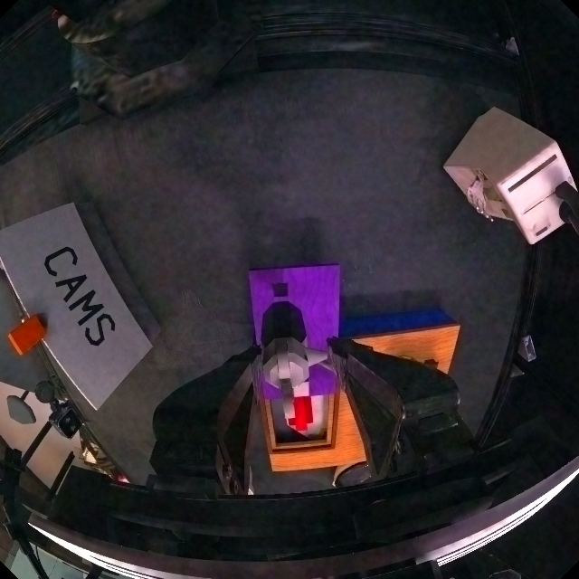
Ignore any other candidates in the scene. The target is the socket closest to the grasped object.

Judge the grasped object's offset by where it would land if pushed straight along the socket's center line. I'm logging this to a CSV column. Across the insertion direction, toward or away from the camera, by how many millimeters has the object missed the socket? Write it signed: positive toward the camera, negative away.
-6
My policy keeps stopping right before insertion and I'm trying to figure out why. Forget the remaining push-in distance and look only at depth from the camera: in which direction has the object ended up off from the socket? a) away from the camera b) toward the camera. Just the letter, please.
a
